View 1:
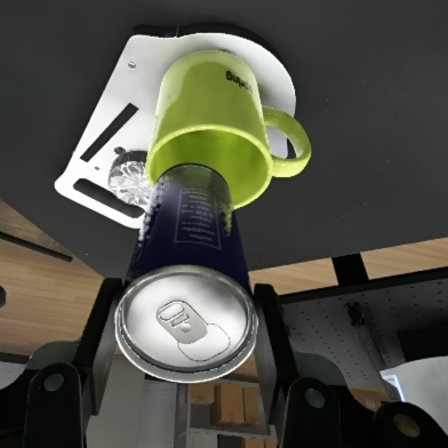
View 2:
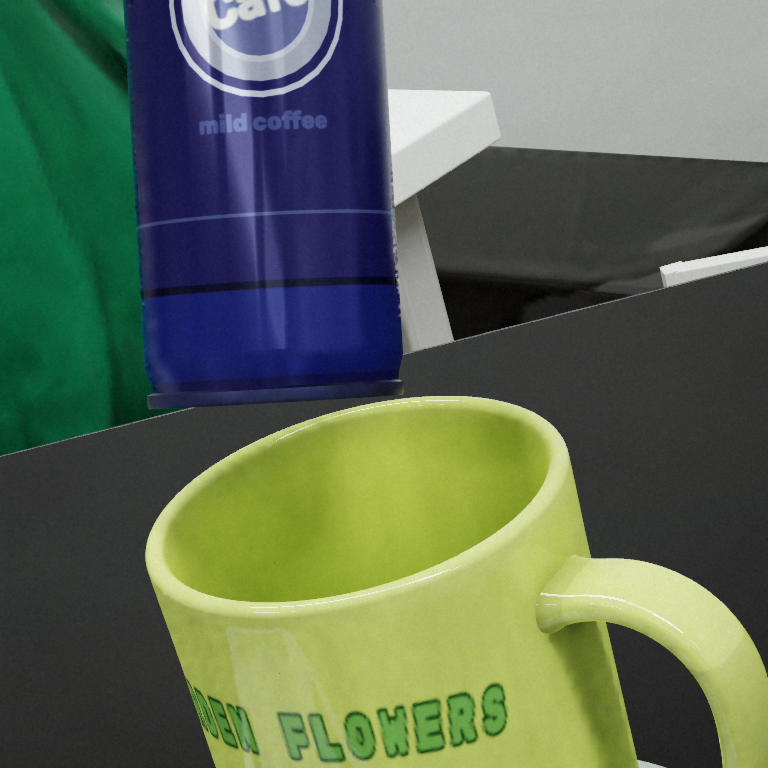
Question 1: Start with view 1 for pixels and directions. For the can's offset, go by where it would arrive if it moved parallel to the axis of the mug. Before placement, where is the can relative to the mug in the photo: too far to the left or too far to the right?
It's too far to the left.

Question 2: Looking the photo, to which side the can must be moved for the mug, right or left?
Right

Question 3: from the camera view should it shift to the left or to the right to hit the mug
to the right

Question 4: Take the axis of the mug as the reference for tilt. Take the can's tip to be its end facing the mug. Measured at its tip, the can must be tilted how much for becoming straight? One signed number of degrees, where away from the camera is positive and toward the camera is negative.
-26°

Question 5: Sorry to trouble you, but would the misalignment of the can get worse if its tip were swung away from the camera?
Yes
